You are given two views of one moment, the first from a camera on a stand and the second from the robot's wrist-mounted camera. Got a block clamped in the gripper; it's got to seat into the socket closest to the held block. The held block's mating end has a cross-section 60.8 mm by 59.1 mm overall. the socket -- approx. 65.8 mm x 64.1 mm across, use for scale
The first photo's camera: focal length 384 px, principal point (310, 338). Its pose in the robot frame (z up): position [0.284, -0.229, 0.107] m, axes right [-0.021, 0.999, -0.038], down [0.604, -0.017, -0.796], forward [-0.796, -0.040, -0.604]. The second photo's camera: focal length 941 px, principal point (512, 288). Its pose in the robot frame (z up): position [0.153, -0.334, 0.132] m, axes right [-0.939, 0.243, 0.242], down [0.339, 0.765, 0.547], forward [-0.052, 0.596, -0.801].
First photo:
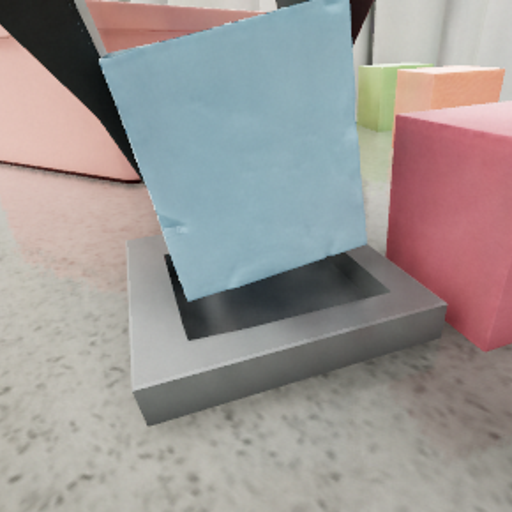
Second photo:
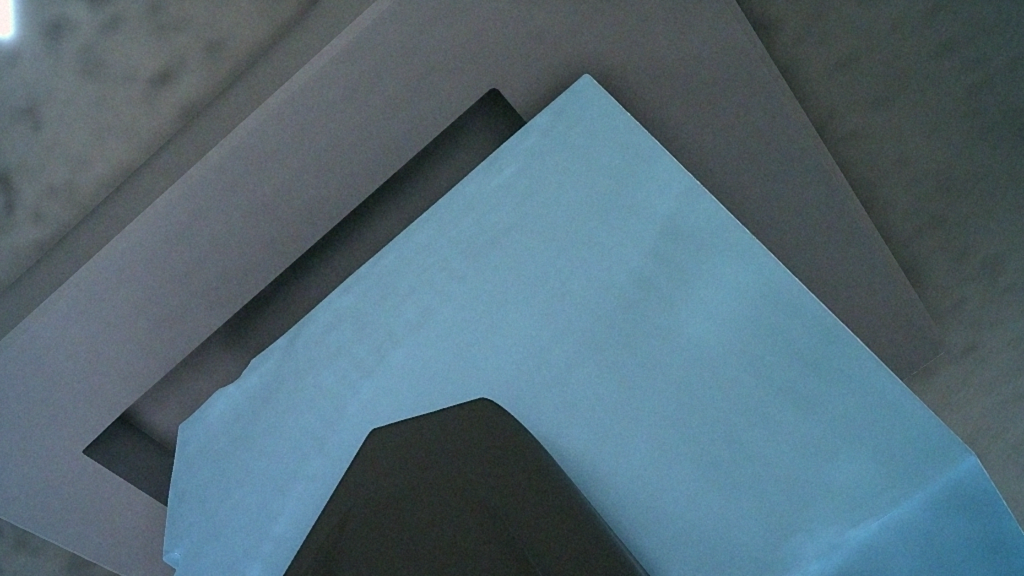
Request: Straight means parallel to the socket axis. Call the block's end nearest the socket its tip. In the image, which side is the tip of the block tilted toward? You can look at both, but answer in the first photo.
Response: Right
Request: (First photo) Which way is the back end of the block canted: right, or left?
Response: It's canted left.
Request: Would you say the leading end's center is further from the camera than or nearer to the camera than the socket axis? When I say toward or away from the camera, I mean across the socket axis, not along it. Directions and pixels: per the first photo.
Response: further
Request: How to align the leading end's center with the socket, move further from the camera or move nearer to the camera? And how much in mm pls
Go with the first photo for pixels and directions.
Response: 10 mm nearer
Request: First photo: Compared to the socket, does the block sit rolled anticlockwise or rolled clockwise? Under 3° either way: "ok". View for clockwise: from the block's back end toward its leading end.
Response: ok
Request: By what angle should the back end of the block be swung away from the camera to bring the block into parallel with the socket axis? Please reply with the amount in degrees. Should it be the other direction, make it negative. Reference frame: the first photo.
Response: 0
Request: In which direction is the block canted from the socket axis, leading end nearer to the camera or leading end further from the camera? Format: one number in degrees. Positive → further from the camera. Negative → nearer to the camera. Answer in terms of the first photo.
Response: 0
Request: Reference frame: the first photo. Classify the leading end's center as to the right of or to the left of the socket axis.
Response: left
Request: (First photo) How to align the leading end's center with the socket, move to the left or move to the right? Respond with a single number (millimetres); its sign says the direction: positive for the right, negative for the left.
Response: 2
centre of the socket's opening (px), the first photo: (265, 271)
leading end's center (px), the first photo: (256, 241)
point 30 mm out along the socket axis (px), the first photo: (255, 185)
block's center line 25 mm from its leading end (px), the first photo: (238, 170)
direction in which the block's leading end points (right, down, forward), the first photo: [0.16, 0.77, 0.62]
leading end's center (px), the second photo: (538, 422)
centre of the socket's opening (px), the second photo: (458, 428)
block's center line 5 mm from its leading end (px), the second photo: (547, 447)
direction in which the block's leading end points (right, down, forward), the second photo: [-0.19, -0.46, 0.87]
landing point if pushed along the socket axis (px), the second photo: (522, 383)
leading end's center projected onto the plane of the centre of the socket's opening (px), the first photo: (259, 259)
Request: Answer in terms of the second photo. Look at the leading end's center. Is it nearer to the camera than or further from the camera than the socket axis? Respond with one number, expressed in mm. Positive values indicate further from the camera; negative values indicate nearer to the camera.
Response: -4
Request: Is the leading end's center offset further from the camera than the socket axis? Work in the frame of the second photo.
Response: no
